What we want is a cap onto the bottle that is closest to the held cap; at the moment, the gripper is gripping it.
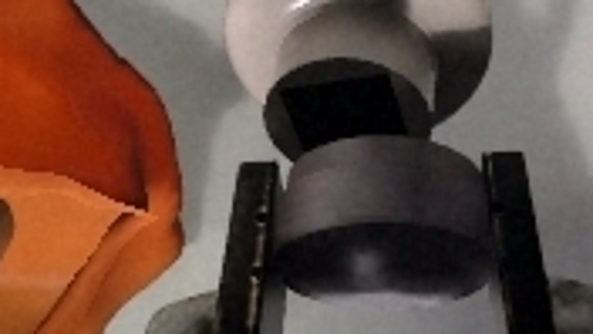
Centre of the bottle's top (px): [347, 122]
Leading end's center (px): [384, 185]
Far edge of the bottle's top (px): [343, 181]
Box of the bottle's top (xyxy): [263, 58, 431, 180]
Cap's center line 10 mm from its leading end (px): [384, 236]
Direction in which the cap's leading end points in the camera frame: [0.01, -0.78, 0.62]
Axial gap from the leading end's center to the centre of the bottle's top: 8 mm
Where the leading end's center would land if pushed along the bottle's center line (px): [386, 154]
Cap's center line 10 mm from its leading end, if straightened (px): [381, 228]

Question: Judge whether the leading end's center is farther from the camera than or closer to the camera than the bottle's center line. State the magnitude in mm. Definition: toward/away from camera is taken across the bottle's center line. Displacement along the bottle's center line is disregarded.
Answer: 7 mm farther

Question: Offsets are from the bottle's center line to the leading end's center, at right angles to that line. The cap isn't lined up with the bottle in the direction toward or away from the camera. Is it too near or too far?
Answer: Too far

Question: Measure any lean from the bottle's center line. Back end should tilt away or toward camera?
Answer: toward

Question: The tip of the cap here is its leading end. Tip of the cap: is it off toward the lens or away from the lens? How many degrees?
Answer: Toward the lens, 14°

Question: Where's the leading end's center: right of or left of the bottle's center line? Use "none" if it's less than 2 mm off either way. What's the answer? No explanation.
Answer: Right

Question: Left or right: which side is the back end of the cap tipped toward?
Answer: Right

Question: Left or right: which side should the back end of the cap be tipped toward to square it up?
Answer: Left
